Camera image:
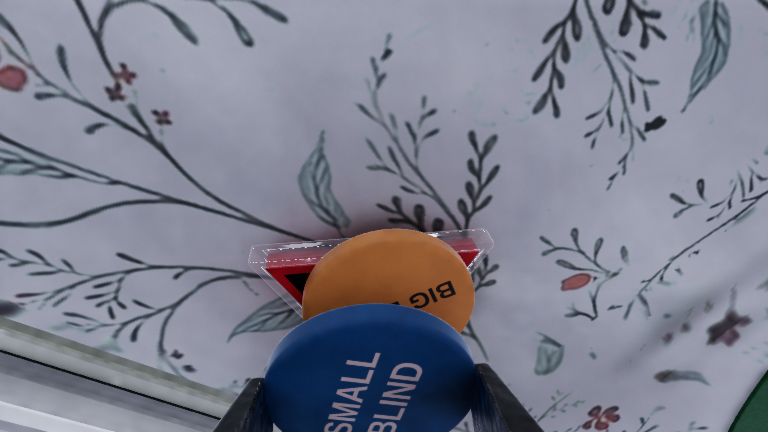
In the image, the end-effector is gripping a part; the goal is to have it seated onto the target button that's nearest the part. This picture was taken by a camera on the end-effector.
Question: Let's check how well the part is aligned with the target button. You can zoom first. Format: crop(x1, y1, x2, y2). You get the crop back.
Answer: crop(120, 32, 520, 432)
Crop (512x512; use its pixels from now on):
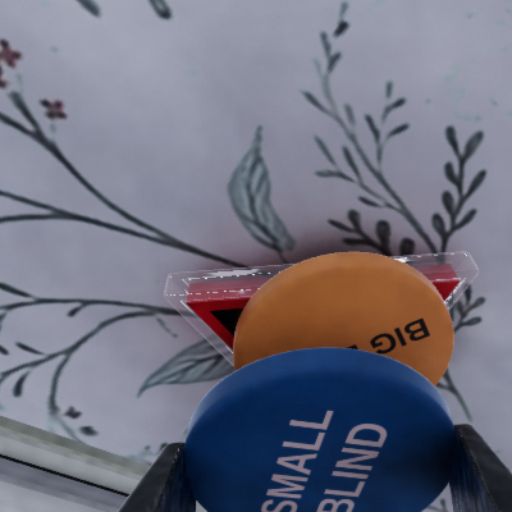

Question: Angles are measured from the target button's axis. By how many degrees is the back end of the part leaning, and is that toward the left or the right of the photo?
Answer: 4°, toward the left.

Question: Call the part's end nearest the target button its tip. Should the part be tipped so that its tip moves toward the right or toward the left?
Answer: Its tip should move toward the left.

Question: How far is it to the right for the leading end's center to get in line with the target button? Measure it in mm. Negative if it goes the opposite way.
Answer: 7.6

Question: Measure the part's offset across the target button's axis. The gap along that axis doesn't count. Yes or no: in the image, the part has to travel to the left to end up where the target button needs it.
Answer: No

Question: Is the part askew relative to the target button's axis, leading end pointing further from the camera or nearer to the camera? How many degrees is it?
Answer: 0°

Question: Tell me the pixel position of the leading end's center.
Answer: [321, 442]

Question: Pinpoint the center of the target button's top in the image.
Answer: [346, 358]

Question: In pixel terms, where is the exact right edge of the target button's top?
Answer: [456, 339]

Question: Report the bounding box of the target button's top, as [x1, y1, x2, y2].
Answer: [232, 265, 455, 433]

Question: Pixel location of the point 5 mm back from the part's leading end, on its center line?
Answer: [322, 466]

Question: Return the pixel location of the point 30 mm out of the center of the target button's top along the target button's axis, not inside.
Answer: [369, 479]

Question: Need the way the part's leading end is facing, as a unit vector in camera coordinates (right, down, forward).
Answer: [-0.06, -0.53, 0.84]

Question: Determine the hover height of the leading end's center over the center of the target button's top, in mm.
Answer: 21.1

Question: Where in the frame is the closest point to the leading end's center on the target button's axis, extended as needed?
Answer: [361, 437]

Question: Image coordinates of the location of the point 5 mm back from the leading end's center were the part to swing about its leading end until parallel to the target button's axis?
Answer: [324, 465]

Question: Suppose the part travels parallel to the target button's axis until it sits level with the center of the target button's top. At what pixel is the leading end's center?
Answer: [311, 361]
